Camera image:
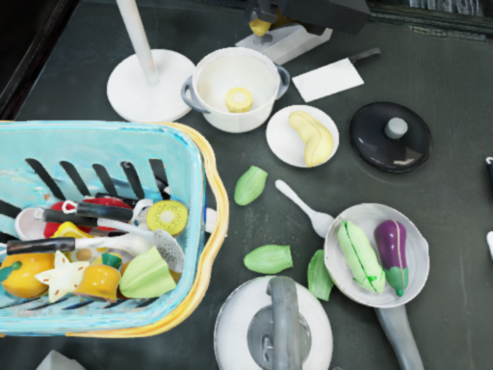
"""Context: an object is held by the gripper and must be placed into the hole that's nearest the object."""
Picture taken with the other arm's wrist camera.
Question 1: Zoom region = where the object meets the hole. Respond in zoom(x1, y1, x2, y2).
zoom(190, 0, 290, 100)
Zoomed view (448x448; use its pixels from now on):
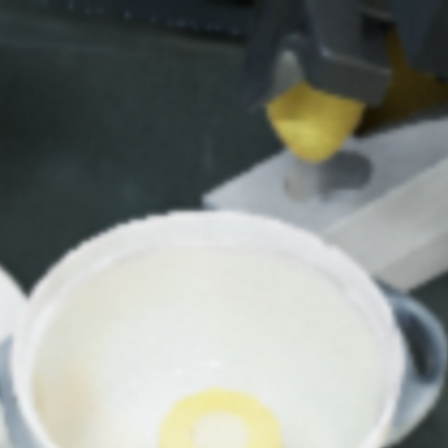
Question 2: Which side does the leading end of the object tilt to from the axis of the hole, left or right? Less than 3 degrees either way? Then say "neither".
left
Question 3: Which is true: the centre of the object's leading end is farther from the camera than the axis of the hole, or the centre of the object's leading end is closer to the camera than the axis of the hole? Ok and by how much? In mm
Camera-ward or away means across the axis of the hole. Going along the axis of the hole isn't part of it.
Hard to tell from this view: somewhere between 4 mm closer and 8 mm farther. I'd look again from closer, or from another side.
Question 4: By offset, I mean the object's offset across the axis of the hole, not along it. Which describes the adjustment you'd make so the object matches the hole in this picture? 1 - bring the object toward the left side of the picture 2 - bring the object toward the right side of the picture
2
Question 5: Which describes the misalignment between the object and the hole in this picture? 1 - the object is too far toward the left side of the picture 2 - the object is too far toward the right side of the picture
1
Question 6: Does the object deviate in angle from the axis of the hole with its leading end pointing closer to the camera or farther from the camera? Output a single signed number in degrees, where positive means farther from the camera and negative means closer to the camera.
-4
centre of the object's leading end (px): (313, 160)
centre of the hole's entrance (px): (328, 177)
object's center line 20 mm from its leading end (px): (314, 99)
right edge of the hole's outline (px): (373, 166)
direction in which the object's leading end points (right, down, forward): [0.01, 0.64, 0.77]
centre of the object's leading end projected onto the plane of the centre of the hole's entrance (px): (316, 176)
